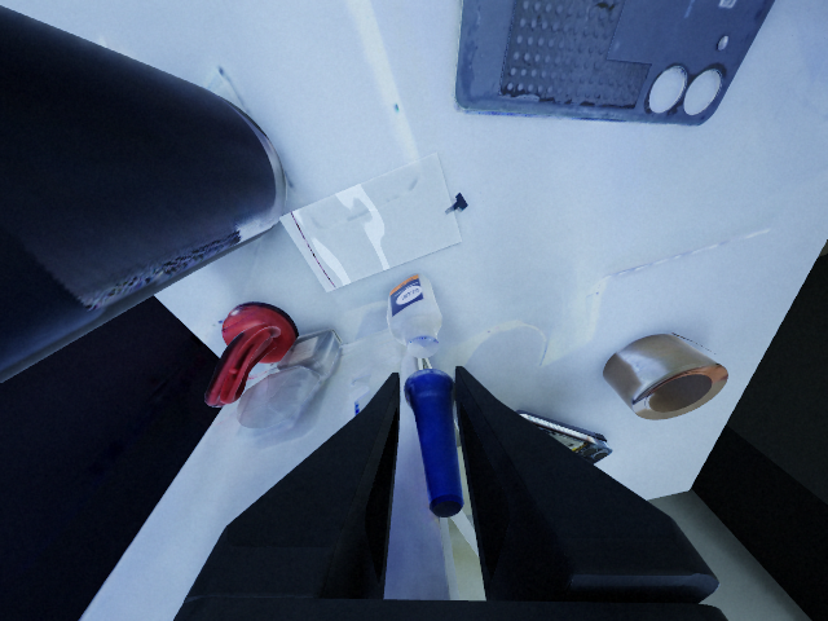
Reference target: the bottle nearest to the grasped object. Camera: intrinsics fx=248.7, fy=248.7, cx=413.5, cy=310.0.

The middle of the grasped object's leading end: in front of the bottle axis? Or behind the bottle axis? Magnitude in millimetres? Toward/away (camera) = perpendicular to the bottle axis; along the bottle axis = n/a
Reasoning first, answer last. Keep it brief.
Leading end at [429, 386], bottle at [423, 347]
Gap along the axis ≈ 30.3 mm
Pushed straight on, it lands at [421, 344]
Its miss has a component of 2.9 px toward the viewer
Scale that way ≈ 1.4 px/mm
Offset = 2.9 / 1.4 = 2.1 mm
Answer: 2.1 mm in front
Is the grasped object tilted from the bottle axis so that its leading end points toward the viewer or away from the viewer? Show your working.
If it were straight, the grasped object would be seen about 49° from end-on
It's seen about 42° from end-on
Its rear end leans 49 - 42 = 7° toward the viewer, so its leading end points away from the viewer
Answer: Away
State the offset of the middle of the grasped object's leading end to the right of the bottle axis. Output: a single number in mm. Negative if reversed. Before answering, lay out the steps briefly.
Leading end at [429, 386], bottle at [423, 347]
Gap along the axis ≈ 30.3 mm
Pushed straight on, it lands at [421, 344]
Its miss has a component of 0.7 px to the left
Scale that way ≈ 1.8 px/mm
Offset = 0.7 / 1.8 = 0.4 mm
Answer: -0.4
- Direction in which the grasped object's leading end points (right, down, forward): [-0.05, -0.42, 0.91]
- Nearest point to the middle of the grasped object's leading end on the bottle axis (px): [430, 389]
